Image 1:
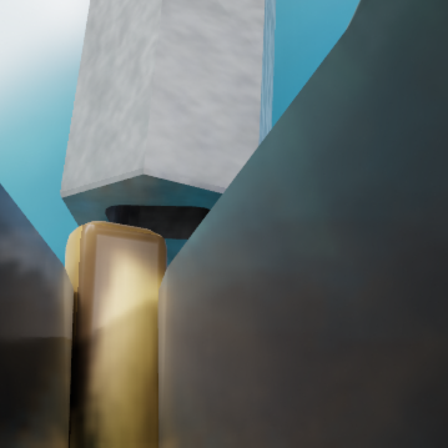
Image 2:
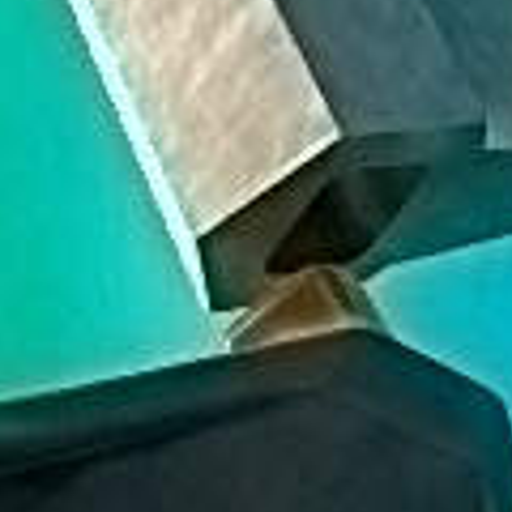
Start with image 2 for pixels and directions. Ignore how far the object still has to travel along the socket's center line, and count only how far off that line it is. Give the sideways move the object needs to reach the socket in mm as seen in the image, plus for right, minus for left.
+6.4 mm

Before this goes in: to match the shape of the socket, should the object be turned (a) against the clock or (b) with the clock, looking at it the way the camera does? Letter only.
a

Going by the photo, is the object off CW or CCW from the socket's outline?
It's off 35° CW.

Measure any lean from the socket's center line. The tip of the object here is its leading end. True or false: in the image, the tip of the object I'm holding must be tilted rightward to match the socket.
True

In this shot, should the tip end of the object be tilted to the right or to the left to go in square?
It should be tilted to the right.

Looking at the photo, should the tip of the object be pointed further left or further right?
It should be pointed further right.
